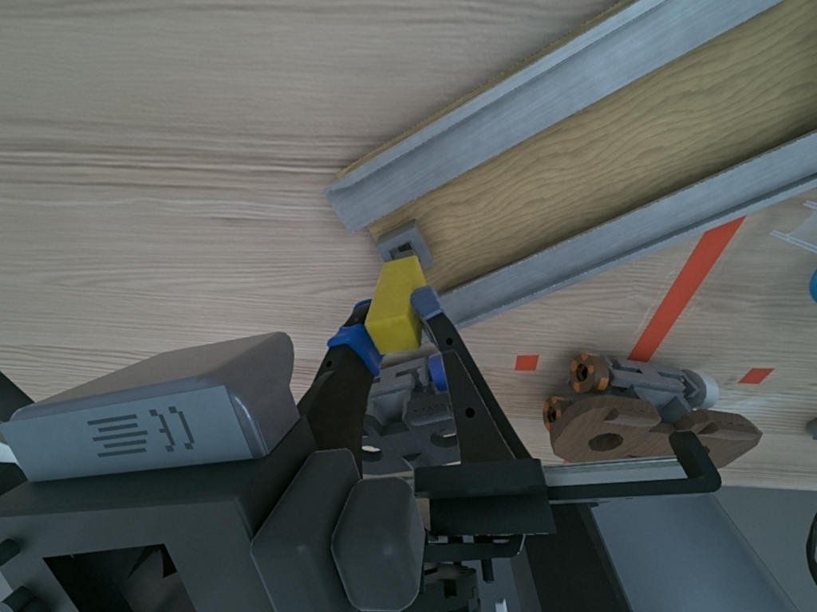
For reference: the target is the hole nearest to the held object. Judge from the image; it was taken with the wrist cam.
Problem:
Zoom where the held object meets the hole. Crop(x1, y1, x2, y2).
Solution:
crop(360, 220, 460, 320)
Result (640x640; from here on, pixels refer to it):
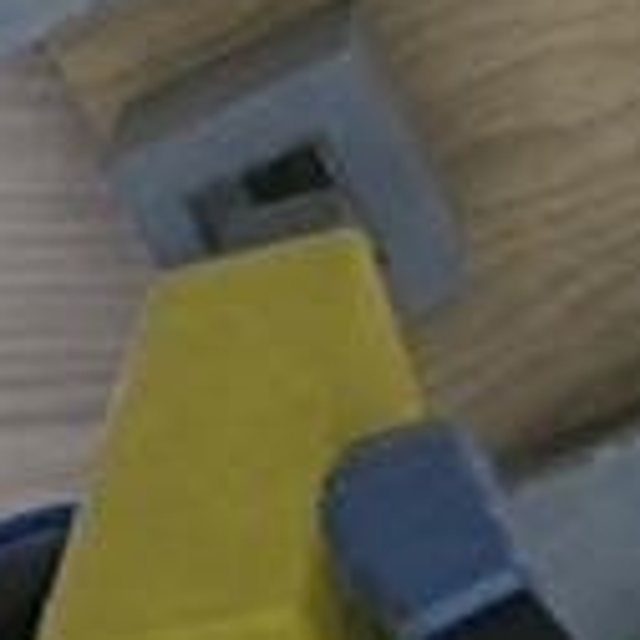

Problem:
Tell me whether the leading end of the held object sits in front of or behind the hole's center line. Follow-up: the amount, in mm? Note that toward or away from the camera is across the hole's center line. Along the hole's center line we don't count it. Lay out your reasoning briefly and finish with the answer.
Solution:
Leading end at (307, 242), hole at (285, 229)
Gap along the axis ≈ 6.5 mm
Pushed straight in, it lands at (310, 214)
Its miss has a component of 18.2 px toward the viewer
Scale that way ≈ 9.17 px/mm
Offset = 18.2 / 9.17 = 2.0 mm
Final answer: In front, 2.0 mm

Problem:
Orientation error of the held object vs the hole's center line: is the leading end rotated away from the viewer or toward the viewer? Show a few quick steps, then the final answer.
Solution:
If it were straight, the held object would be seen about 25° from end-on
It's seen about 28° from end-on
Its back end leans 28 - 25 = 3° away from the viewer, so its leading end points toward the viewer
Final answer: Toward

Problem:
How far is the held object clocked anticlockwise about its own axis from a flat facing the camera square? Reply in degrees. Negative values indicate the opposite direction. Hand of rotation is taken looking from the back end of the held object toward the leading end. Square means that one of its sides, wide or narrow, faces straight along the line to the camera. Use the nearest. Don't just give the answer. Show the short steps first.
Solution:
Across its leading end, its midline runs from (255, 255) to (360, 229)
Square to the camera, that would run from (252, 231) to (361, 252)
So it's rolled about 28° anticlockwise
Final answer: 28

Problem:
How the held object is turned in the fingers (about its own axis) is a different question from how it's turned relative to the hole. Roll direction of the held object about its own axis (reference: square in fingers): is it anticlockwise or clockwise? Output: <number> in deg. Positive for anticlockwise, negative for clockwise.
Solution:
-1

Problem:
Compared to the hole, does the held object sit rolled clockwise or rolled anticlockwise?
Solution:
Clockwise

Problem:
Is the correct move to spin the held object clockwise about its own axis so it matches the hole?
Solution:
No

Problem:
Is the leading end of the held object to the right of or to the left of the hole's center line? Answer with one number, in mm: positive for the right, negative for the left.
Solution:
2.3

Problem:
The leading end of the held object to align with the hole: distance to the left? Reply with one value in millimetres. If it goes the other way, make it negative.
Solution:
2.3

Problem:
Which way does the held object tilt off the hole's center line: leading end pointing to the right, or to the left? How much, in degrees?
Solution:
Right, 2°

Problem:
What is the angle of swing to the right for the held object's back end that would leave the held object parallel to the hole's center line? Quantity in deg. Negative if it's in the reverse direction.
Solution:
2

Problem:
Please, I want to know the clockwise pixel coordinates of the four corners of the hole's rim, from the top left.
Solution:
(183, 197), (317, 134), (385, 260), (255, 319)

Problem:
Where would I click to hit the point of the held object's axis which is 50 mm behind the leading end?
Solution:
(247, 552)

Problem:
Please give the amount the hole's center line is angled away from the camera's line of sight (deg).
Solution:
25°

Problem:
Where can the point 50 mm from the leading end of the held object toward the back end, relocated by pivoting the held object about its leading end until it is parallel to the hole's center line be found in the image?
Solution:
(273, 526)
